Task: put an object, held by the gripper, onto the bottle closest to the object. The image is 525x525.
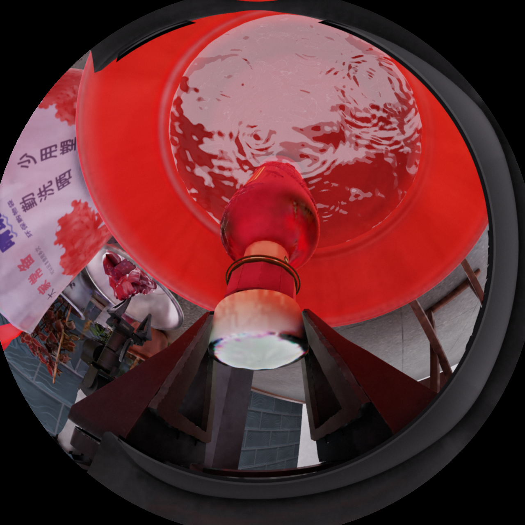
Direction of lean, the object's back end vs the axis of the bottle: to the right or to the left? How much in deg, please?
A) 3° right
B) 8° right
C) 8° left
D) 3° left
B

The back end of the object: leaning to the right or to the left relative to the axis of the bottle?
Right

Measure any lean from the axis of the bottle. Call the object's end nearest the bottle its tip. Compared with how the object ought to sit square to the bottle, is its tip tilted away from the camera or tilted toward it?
Away from the camera

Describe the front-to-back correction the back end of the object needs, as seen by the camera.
Leaning away from the camera

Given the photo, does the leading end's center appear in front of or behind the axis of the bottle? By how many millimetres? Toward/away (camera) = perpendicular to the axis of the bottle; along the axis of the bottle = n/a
0.3 mm in front
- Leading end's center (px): (257, 317)
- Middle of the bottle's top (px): (258, 311)
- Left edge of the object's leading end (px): (214, 314)
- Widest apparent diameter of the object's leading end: 86 px
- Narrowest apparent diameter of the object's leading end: 49 px
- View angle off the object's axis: 56°
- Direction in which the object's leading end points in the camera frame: [-0.03, -0.64, 0.77]
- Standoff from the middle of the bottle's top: 4.1 mm
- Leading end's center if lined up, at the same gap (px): (257, 317)
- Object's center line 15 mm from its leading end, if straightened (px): (253, 343)
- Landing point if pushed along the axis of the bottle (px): (258, 310)
